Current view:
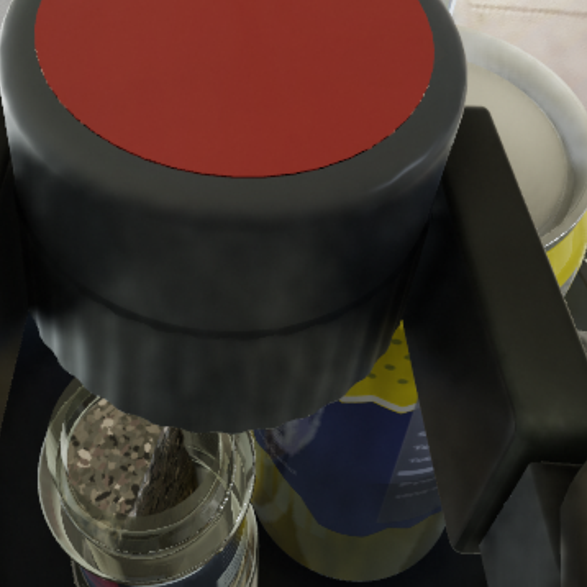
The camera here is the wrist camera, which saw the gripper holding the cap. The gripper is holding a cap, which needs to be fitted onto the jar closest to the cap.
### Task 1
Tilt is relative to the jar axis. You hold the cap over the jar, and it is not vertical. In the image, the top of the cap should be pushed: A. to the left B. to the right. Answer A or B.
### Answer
A
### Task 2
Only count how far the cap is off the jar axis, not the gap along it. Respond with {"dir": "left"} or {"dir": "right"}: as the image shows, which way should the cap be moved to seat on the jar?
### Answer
{"dir": "left"}
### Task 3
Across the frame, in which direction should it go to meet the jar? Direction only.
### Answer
left
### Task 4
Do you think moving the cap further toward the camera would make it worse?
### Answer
Yes
